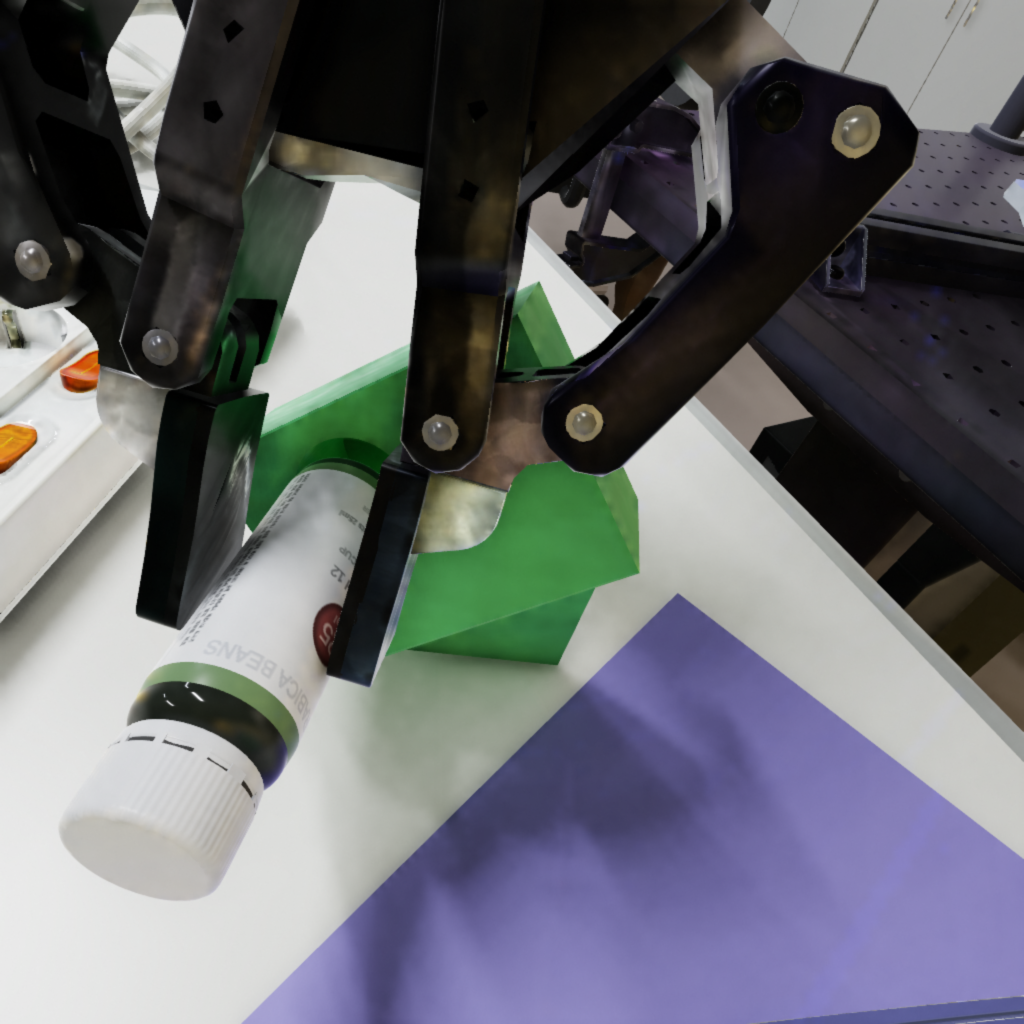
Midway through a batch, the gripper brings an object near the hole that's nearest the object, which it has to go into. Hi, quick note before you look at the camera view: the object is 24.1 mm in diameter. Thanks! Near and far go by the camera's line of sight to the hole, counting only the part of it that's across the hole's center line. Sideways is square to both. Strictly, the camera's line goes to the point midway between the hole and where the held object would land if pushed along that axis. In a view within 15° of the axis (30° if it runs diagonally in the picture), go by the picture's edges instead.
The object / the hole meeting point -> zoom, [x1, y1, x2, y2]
[0, 390, 510, 900]
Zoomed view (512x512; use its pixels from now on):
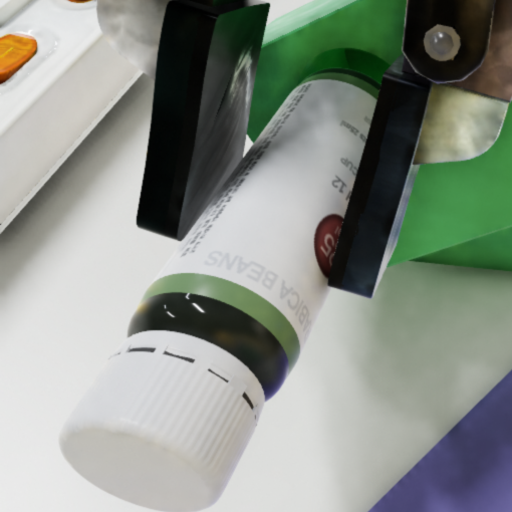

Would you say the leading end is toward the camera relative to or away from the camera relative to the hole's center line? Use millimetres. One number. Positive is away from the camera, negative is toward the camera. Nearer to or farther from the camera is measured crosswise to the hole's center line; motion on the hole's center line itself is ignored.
0.5

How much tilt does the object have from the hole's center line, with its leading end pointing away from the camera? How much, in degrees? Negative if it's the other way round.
-8

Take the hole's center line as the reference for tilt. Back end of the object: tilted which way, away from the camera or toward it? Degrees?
Away from the camera, 8°
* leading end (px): (351, 110)
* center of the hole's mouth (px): (354, 104)
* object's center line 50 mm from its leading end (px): (243, 293)
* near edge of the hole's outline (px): (387, 62)
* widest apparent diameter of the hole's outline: 123 px
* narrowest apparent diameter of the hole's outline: 101 px
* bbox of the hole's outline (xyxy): [296, 48, 413, 156]
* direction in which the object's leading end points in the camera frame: [0.16, -0.58, 0.80]
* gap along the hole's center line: 1.6 mm
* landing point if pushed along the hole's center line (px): (354, 106)
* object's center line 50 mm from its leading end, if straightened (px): (238, 255)
